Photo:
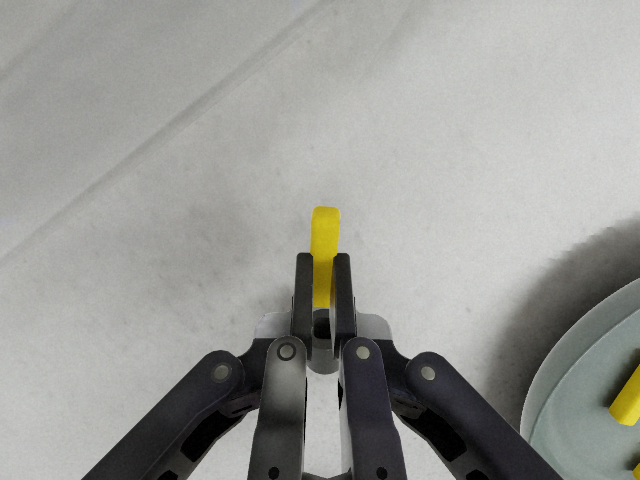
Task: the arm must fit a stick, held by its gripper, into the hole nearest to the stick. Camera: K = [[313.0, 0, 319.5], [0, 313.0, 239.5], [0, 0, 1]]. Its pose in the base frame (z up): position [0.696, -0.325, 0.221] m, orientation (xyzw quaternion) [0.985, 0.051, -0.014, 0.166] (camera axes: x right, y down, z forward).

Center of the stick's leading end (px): (321, 300)
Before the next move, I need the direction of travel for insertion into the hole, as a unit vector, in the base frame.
[0.06, -0.93, -0.37]
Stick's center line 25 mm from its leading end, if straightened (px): (321, 263)
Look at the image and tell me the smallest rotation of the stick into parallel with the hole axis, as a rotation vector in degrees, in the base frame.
[-1, -1, 1]
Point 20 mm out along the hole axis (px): (326, 305)
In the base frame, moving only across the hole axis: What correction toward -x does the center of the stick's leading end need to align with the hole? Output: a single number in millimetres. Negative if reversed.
-3
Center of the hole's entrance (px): (325, 327)
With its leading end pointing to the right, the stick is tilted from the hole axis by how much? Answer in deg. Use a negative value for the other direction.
-1
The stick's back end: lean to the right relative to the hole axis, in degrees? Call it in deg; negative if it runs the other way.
1
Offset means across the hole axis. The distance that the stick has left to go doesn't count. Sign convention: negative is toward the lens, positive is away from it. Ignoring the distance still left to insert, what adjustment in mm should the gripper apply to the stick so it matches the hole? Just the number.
3
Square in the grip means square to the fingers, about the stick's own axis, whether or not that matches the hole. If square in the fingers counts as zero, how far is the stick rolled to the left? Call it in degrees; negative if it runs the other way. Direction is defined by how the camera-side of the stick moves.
4
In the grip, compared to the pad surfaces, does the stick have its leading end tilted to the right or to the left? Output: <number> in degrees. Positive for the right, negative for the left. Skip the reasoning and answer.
0
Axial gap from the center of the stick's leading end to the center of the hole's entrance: 29 mm
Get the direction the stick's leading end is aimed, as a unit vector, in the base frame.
[0.04, -0.92, -0.39]
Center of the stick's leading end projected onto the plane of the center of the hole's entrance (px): (320, 333)
